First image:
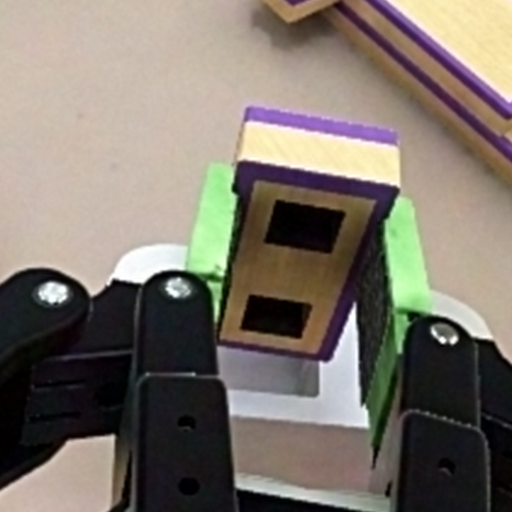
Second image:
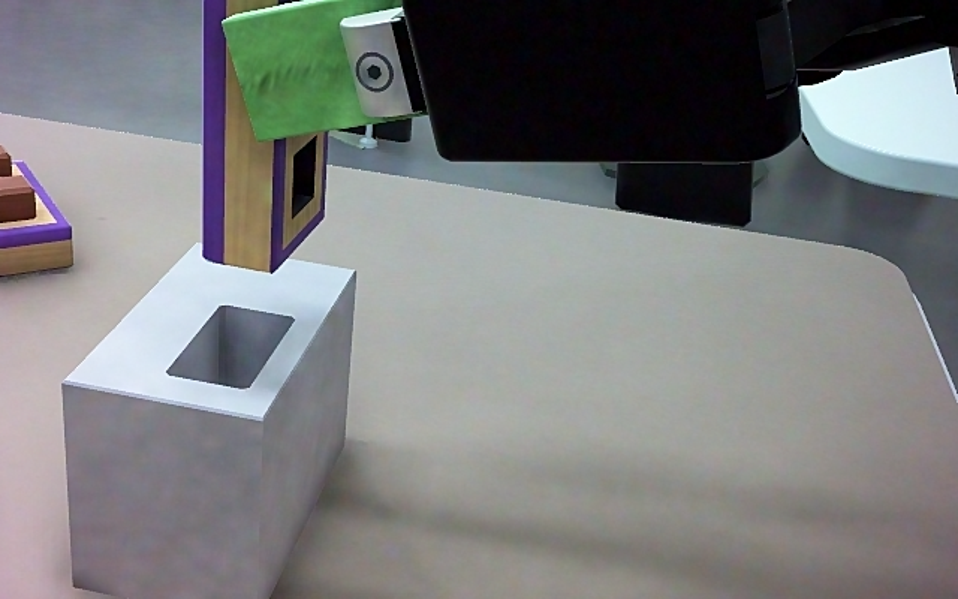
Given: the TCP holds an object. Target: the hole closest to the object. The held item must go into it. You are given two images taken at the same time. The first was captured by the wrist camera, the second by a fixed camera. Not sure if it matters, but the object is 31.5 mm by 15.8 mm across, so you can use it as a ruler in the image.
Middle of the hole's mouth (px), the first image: x=254, y=356
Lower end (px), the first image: x=266, y=323
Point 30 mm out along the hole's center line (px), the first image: x=273, y=290
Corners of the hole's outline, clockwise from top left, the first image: x=192, y=316, x=319, y=329, x=319, y=398, x=184, y=385
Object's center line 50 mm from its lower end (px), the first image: x=308, y=188
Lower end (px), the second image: x=265, y=240
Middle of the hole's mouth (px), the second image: x=233, y=344
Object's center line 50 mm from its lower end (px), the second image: x=272, y=4
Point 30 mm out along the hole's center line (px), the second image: x=236, y=221
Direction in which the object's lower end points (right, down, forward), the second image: [-0.10, 0.89, 0.44]
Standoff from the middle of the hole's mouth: 27.2 mm
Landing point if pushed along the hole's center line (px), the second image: x=262, y=352
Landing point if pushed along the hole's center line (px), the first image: x=249, y=382

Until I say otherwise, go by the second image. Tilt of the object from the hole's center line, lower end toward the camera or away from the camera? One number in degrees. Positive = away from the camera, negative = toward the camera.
-1

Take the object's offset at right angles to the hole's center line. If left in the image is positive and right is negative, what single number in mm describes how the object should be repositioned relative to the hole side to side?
+6.3 mm

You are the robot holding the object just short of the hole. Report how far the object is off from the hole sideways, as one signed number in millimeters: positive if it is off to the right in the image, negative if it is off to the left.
+6.3 mm

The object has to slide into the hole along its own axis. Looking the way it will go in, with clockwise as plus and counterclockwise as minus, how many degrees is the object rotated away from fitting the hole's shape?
+3°

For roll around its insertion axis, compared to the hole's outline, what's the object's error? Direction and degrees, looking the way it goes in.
Clockwise 3°

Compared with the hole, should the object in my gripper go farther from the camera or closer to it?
It should go farther from the camera.

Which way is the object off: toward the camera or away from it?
Toward the camera, 3.1 mm.

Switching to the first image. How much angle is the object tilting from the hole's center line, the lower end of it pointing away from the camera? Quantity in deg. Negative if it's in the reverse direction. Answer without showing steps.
-1

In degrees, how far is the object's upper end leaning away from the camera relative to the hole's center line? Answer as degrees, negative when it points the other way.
1
